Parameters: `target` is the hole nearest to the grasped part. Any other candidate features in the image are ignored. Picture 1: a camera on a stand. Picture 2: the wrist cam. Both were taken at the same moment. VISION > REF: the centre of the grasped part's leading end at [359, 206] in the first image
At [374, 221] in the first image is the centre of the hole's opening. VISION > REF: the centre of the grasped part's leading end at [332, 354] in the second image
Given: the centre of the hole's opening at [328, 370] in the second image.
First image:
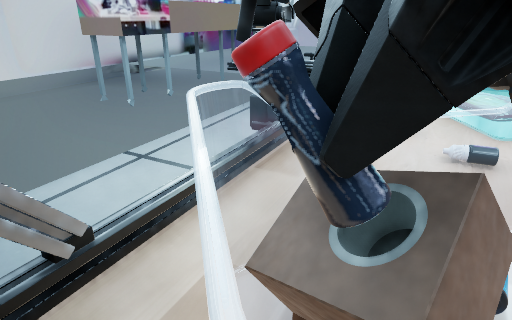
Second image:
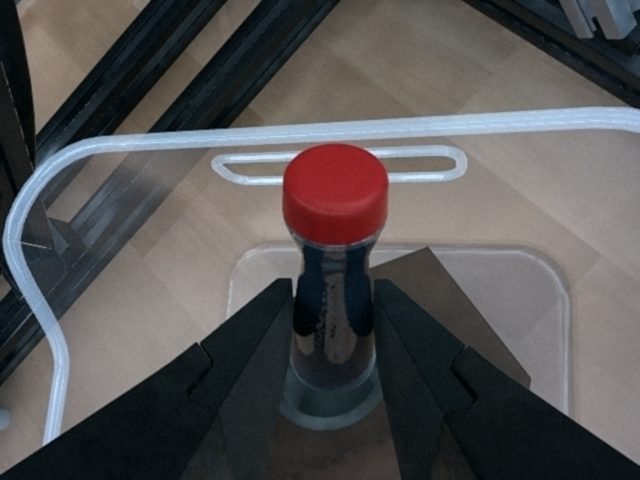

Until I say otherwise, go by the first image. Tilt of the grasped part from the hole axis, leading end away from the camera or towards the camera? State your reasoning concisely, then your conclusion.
If it were straight, the grasped part would be seen about 49° from end-on
It's seen about 61° from end-on
Its tail end leans 61 - 49 = 12° away from the camera, so its leading end points towards the camera
Answer: towards
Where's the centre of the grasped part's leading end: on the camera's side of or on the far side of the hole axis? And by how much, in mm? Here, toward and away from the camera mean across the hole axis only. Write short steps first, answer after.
The first image: leading end at [359, 206], hole at [374, 221]
The second image: leading end at [332, 354], hole at [328, 370]
Let g be the gap along the axis, d the offset away from the first image's camera, and s the offset to the right in the first image
s ≈ -1.0 mm
In the first image it looks 6.5 mm out along the axis: 0.72 g + 0.7 d = 6.5
In the second image it looks 3.6 mm out along the axis: 0.57 g - 0.45 d - 0.69 s = 3.6
Solving: g = 6.9 mm, d = 2.2 mm
Answer: far side, 2.2 mm
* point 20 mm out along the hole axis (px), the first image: [345, 181]
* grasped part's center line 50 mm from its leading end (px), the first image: [278, 75]
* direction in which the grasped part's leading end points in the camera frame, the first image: [0.55, 0.80, 0.24]
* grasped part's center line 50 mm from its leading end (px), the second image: [334, 225]
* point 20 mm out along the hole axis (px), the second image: [314, 325]
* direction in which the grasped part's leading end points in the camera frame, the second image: [0.01, 0.65, 0.76]
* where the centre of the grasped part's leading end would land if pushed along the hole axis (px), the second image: [336, 369]
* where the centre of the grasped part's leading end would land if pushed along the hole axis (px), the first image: [368, 219]
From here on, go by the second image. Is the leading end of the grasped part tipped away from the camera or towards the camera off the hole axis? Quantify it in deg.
away, 10°
